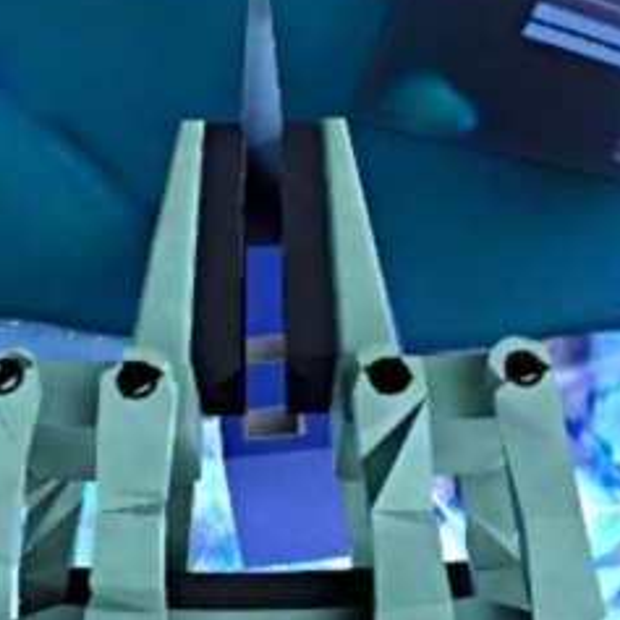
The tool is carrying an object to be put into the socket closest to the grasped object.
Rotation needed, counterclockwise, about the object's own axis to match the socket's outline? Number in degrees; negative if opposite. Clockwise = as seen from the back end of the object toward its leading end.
+5

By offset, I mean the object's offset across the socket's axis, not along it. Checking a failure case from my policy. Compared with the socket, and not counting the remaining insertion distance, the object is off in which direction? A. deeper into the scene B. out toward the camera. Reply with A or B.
A

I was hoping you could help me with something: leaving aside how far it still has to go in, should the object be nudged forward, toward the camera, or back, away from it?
forward

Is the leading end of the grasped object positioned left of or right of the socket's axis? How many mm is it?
Right, 2 mm

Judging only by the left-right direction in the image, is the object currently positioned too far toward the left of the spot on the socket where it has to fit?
No

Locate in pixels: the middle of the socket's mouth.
[263, 349]

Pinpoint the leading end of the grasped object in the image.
[265, 240]

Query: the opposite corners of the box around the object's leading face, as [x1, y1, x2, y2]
[245, 234, 284, 247]

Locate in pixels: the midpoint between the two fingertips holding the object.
[263, 169]

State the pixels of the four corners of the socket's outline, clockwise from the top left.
[237, 340], [286, 335], [290, 358], [239, 363]

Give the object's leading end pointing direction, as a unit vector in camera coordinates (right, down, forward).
[-0.03, 0.79, 0.61]

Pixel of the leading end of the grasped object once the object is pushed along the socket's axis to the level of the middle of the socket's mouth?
[270, 343]

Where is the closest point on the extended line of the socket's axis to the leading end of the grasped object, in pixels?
[257, 246]

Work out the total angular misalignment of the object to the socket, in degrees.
1 degree
